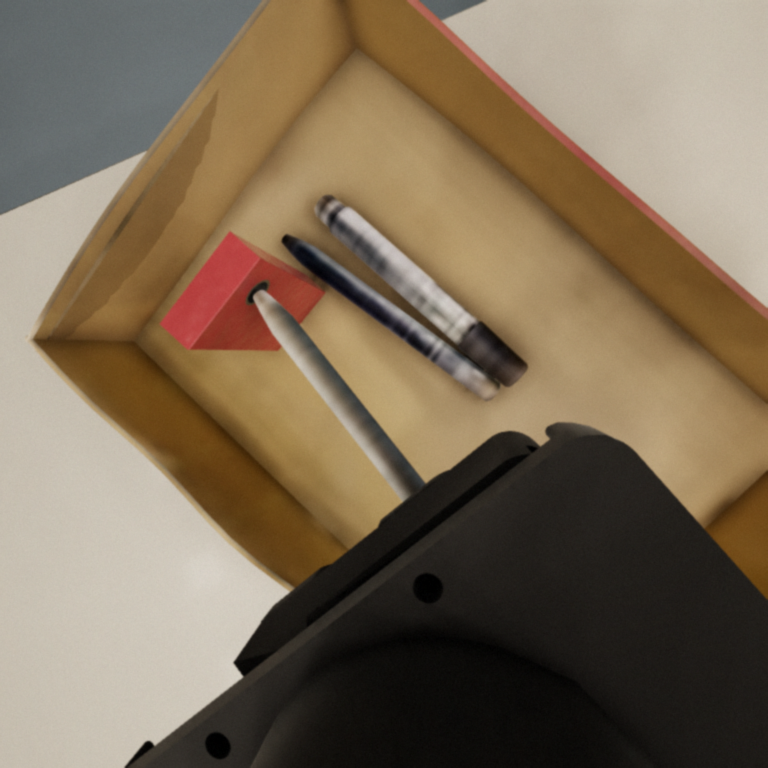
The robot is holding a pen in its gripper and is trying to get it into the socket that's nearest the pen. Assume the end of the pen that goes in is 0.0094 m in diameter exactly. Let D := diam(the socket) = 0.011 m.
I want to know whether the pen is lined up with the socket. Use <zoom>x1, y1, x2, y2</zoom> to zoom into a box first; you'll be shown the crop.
<zoom>220, 250, 330, 360</zoom>
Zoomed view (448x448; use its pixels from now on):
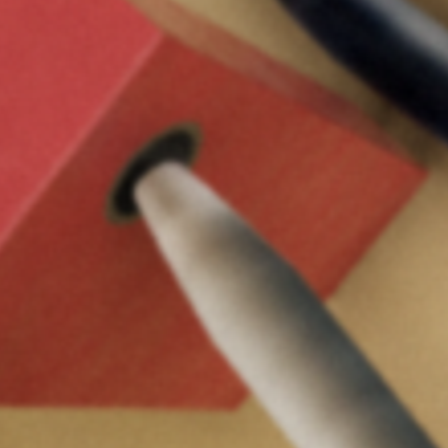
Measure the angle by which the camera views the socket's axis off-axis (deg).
66.9
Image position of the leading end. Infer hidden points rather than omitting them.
(159, 182)
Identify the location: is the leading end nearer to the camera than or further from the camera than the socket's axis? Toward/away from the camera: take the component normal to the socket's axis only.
Nearer
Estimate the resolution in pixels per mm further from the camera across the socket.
4.1
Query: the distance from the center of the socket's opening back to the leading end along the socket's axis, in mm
2.5
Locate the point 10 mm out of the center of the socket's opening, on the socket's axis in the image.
(225, 237)
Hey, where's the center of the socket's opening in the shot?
(154, 173)
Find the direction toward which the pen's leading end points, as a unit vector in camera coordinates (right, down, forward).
[-0.62, -0.76, 0.18]
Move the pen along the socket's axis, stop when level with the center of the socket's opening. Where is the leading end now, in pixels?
(140, 166)
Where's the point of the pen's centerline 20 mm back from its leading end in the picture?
(273, 329)
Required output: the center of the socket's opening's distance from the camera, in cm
19.0 cm
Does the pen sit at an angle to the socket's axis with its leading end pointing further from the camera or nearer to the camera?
Further
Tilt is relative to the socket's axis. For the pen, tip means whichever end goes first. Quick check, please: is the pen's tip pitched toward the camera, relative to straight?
No
